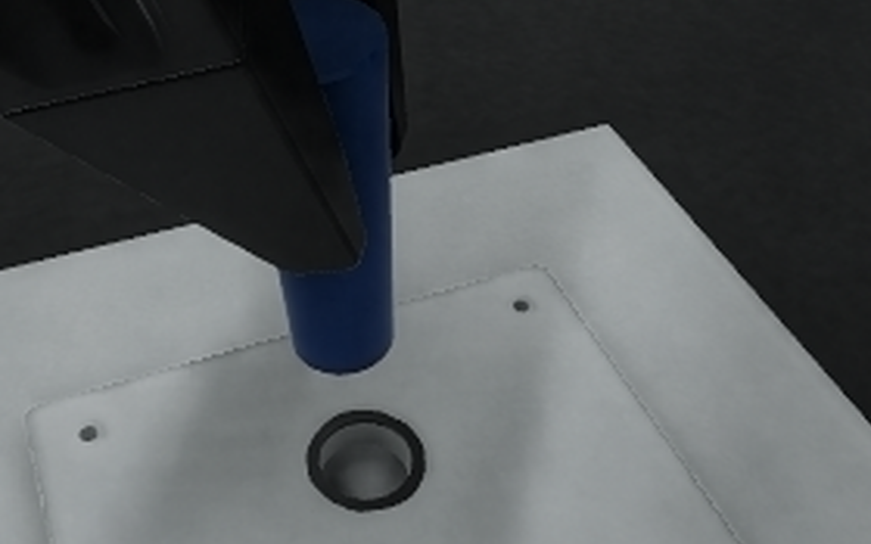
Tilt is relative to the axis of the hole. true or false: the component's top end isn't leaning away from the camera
true

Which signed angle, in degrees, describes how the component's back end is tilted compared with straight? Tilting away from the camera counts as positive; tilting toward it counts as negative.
-1.5°

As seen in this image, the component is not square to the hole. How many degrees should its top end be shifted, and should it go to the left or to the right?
4.1 degrees, to the right

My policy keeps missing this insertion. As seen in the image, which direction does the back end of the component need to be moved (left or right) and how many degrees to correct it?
Right, 4.1 degrees

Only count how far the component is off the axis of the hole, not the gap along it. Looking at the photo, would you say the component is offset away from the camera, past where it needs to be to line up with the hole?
Yes

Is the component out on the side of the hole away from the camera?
Yes

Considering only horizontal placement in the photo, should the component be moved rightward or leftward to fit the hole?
It should be moved rightward.
